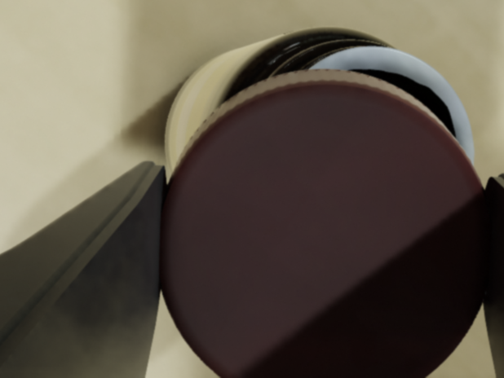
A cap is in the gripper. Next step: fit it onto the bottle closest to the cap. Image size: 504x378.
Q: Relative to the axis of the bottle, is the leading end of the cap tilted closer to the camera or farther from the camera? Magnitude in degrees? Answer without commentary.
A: farther, 12.2°
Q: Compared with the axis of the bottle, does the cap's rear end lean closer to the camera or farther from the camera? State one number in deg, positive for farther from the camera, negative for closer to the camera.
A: -12.2
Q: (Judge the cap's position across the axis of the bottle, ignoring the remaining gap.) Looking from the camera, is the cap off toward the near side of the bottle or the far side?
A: Near side
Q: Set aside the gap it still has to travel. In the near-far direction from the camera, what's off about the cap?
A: It's too near the camera.
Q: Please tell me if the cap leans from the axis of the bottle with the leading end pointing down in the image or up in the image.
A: up
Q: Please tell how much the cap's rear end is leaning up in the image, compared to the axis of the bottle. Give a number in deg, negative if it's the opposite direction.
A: -11.5
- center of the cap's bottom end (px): x=322, y=225
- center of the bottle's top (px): x=374, y=155
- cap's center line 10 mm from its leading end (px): x=325, y=247
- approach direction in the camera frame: [-0.29, 0.05, 0.95]
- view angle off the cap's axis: 15.4°
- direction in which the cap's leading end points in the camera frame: [-0.04, -0.09, 0.99]
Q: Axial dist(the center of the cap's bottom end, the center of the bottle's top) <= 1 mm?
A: no
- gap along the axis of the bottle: 27.3 mm
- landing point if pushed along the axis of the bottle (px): x=272, y=204
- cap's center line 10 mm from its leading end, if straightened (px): x=346, y=234
